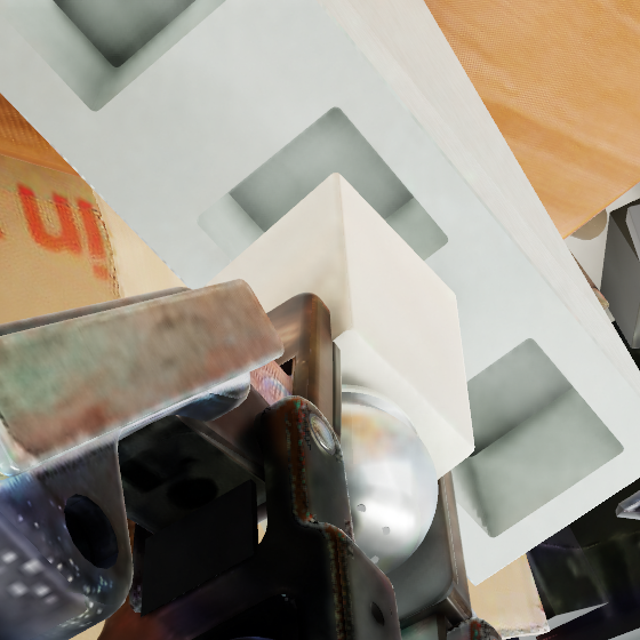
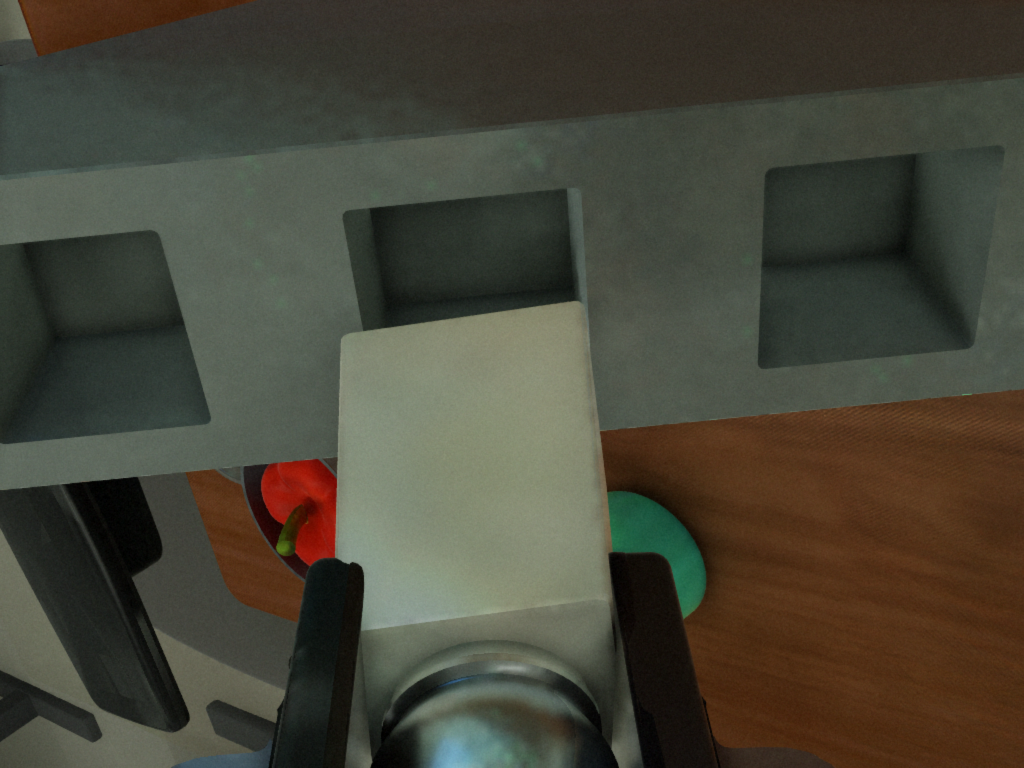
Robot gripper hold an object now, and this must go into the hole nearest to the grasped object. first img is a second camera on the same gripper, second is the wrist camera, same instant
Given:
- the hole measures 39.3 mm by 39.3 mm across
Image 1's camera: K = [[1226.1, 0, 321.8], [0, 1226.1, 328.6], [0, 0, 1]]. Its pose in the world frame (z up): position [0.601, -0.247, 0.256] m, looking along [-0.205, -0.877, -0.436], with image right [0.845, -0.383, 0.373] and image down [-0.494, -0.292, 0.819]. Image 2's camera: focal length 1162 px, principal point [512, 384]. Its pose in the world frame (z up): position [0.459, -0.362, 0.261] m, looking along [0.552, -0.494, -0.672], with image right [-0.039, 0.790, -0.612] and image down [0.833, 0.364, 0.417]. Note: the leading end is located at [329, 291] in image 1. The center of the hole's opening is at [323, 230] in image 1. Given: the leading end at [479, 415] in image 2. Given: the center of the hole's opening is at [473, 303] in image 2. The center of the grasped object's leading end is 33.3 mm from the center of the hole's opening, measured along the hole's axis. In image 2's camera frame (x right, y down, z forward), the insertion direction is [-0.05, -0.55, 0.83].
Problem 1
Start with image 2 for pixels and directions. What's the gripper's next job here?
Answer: Twist the object 3° clockwise, as seen from its back end. Then push it straight in.
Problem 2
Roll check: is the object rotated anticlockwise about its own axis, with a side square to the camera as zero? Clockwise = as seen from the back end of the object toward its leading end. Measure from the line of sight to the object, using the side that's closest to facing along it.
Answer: yes
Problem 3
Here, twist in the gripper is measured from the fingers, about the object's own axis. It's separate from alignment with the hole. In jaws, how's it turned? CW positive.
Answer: -8°
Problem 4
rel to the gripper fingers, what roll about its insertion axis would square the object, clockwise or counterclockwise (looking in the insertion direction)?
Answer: clockwise
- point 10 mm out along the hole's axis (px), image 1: [324, 247]
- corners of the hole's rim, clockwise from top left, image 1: [193, 220], [336, 103], [450, 240], [311, 346]
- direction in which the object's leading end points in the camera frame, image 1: [-0.03, -0.44, 0.90]
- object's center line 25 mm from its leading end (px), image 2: [483, 523]
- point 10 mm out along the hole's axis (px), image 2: [474, 333]
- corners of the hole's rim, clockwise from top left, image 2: [341, 210], [580, 186], [592, 386], [377, 407]
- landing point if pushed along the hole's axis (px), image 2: [474, 304]
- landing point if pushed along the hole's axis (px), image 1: [323, 229]
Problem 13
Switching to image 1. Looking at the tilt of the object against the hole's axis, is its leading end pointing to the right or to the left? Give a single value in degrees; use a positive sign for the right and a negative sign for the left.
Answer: 0
